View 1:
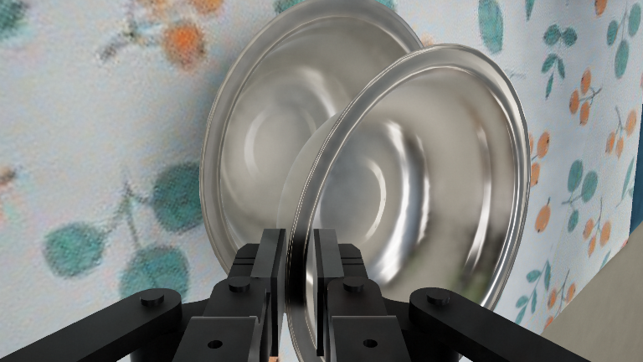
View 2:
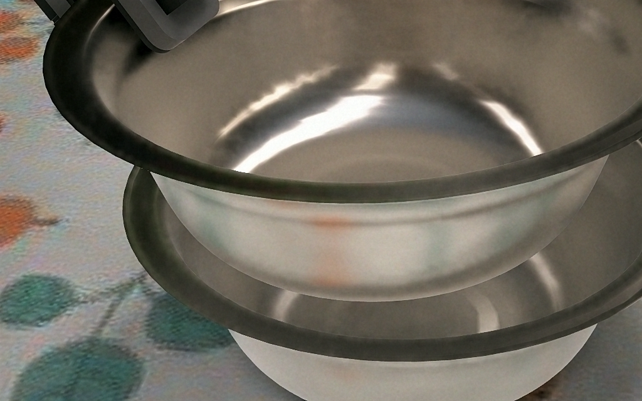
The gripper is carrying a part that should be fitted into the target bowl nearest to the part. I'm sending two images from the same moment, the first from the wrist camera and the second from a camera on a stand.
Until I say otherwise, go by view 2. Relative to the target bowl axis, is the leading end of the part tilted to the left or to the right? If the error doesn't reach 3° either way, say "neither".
neither
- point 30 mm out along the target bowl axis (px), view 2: (405, 62)
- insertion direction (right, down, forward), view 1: [-0.64, -0.21, 0.74]
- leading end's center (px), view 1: (349, 205)
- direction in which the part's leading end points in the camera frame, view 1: [-0.65, -0.21, 0.73]
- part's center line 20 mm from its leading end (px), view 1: (383, 217)
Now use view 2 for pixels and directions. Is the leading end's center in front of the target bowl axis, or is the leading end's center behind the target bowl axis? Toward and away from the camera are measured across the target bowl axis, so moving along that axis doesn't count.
in front
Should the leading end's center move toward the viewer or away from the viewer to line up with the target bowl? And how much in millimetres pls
away, 16.7 mm
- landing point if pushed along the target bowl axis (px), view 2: (378, 217)
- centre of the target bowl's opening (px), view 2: (407, 177)
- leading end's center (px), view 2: (378, 206)
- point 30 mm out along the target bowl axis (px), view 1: (398, 177)
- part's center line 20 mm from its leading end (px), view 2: (375, 128)
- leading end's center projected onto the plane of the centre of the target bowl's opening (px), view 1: (344, 203)
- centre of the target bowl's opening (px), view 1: (344, 162)
